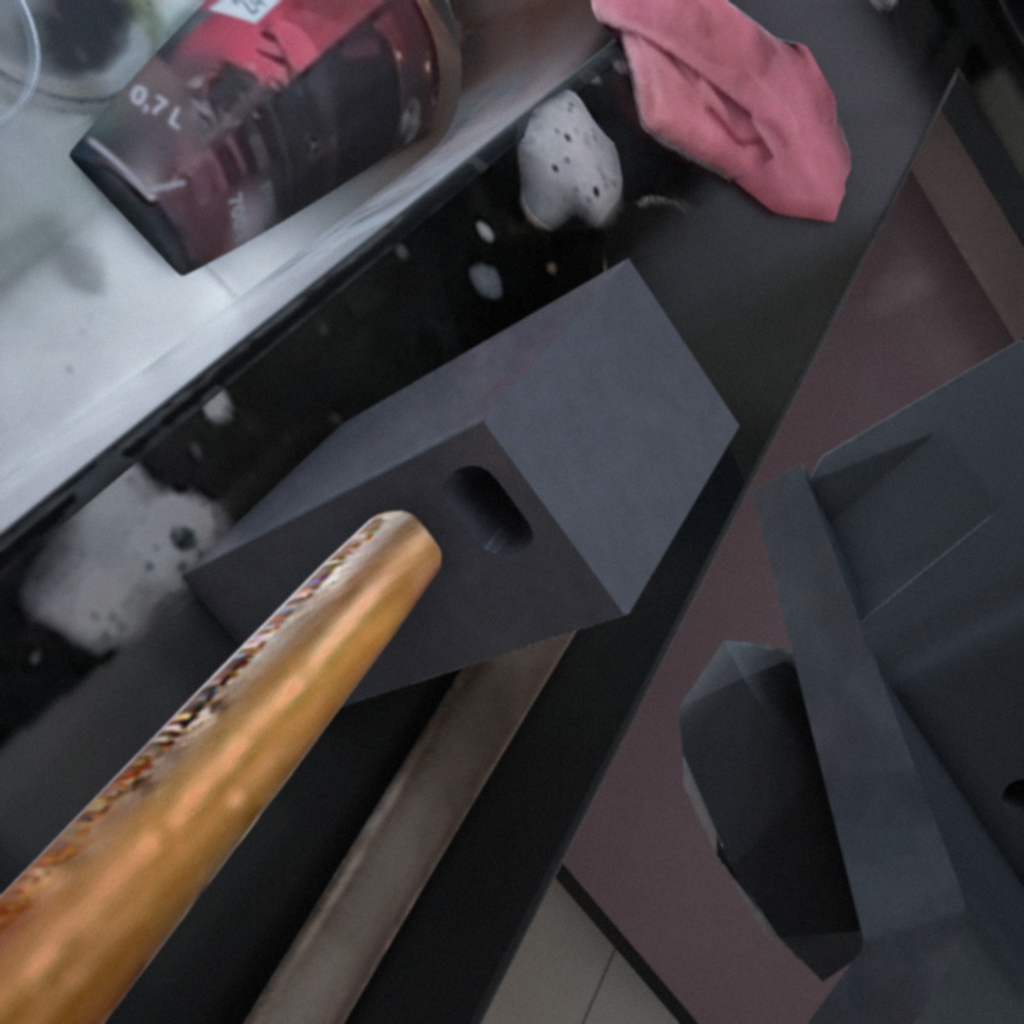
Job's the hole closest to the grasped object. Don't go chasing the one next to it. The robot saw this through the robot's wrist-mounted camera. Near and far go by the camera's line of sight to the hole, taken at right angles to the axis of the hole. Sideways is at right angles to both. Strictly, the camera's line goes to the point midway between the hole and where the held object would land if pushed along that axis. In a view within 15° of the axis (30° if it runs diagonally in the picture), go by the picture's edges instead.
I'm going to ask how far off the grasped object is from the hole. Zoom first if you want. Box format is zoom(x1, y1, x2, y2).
zoom(220, 370, 600, 750)
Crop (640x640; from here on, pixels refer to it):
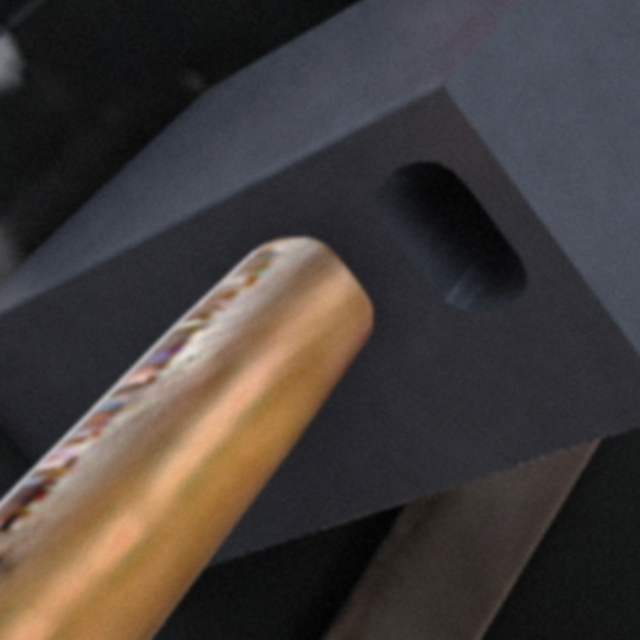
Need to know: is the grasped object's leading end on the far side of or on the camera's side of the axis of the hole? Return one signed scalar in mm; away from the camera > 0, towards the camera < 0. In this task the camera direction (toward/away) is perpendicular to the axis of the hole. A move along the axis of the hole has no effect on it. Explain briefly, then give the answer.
Leading end at (320, 282), hole at (449, 238)
Gap along the axis ≈ 9.5 mm
Pushed straight in, it lands at (376, 217)
Its miss has a component of 30.9 px away from the camera
Scale that way ≈ 8.47 px/mm
Offset = 30.9 / 8.47 = 3.6 mm
Final answer: 3.6
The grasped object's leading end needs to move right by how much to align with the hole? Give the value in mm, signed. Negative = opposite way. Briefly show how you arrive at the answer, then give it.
Leading end at (320, 282), hole at (449, 238)
Gap along the axis ≈ 9.5 mm
Pushed straight in, it lands at (376, 217)
Its miss has a component of 69.8 px left
Scale that way ≈ 12.13 px/mm
Offset = 69.8 / 12.13 = 5.8 mm
Final answer: 5.8
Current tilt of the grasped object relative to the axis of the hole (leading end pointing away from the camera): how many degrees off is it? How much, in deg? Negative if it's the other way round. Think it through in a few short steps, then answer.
If it were straight, the grasped object would be seen about 49° from end-on
It's seen about 50° from end-on
Its tail end leans 50 - 49 = 1° away from the camera, so its leading end points towards the camera
Final answer: -1
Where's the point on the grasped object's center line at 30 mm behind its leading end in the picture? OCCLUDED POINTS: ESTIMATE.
(106, 534)
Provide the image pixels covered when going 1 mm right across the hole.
12.2
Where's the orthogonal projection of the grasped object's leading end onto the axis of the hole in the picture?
(396, 305)
